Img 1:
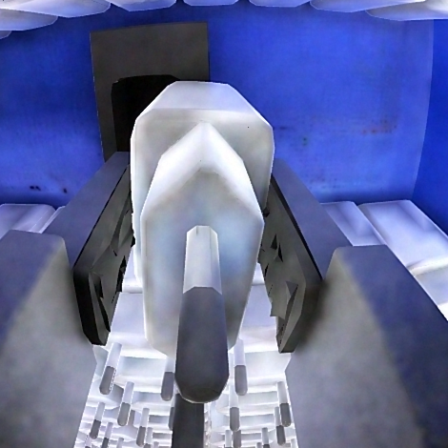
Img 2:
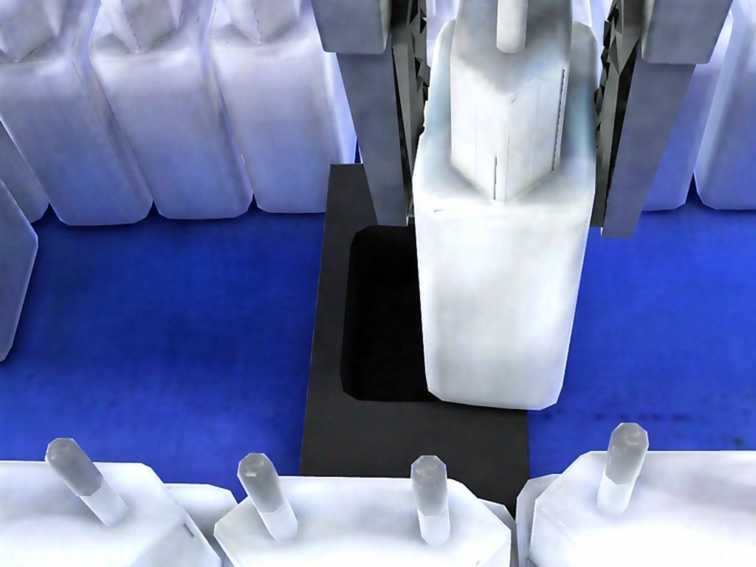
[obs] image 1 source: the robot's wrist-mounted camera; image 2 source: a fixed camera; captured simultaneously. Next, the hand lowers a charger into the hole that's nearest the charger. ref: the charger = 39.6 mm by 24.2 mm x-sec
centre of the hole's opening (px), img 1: [149, 133]
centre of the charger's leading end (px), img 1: [198, 139]
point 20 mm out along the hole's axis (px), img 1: [137, 152]
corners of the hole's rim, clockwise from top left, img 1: [109, 78], [182, 73], [188, 185], [122, 186]
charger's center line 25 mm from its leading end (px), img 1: [198, 164]
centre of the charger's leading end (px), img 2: [499, 315]
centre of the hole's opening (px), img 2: [409, 307]
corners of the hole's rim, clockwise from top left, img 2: [352, 224], [474, 222], [475, 401], [337, 401]
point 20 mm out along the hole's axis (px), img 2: [402, 245]
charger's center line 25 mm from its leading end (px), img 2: [503, 233]
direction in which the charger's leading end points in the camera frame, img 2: [0.07, 0.57, 0.82]
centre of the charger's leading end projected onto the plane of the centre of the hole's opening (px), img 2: [499, 317]
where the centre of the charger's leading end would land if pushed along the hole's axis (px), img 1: [198, 138]

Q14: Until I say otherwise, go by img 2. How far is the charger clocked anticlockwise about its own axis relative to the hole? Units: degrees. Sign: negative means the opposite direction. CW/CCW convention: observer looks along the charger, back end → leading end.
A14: -6

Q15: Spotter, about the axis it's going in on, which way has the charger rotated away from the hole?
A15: Clockwise

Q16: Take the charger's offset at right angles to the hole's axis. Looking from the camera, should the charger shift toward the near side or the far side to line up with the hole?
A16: Far side

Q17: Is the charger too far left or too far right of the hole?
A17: right

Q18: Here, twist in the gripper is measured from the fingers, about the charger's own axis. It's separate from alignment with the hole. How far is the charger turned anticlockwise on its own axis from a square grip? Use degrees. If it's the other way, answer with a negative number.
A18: -1

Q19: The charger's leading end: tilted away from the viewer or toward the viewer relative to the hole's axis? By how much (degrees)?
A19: 1° toward

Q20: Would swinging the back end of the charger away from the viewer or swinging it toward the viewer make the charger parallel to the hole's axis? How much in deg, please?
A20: 1° toward

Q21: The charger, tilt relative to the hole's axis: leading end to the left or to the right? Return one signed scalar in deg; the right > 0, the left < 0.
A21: -1

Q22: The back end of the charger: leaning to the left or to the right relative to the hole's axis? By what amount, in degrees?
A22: 1° right
